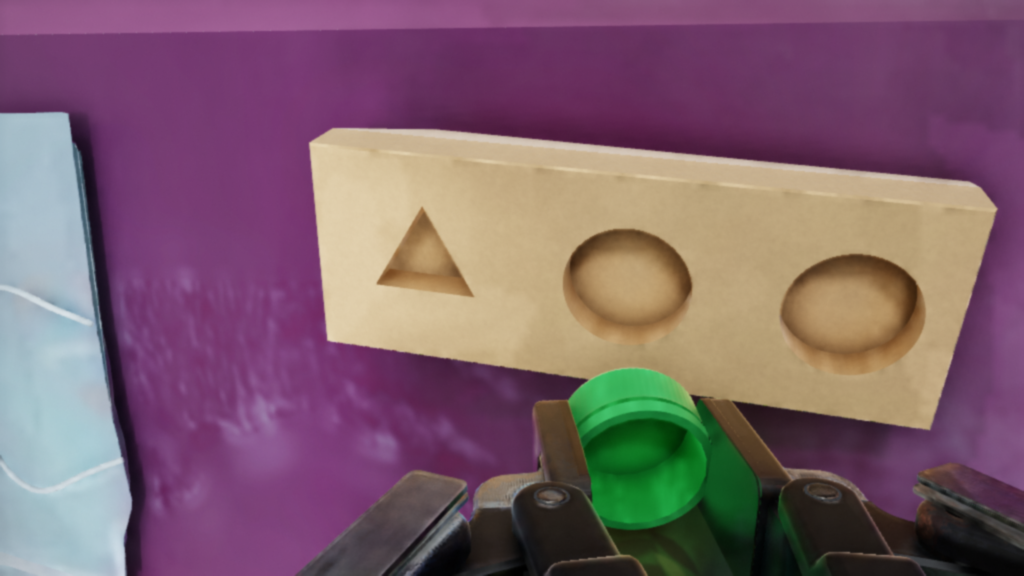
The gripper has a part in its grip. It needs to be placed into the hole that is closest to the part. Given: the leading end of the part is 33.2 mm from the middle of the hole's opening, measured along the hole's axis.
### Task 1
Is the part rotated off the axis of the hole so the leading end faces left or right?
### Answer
left

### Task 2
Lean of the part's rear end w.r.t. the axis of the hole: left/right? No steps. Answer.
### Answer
right

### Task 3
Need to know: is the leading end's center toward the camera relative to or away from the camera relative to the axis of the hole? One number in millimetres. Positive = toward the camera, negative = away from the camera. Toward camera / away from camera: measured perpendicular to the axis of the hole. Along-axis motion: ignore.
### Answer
-13.8

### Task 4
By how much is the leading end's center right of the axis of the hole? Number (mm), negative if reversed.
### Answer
6.6
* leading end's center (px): (625, 421)
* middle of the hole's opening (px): (626, 288)
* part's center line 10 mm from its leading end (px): (634, 451)
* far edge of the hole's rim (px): (613, 343)
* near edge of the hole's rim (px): (639, 230)
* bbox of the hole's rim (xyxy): [563, 228, 691, 345]
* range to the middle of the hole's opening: 19.9 cm
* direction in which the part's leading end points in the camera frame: [-0.05, -0.47, 0.88]
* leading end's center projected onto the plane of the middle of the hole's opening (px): (641, 343)
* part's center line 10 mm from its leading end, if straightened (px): (619, 449)
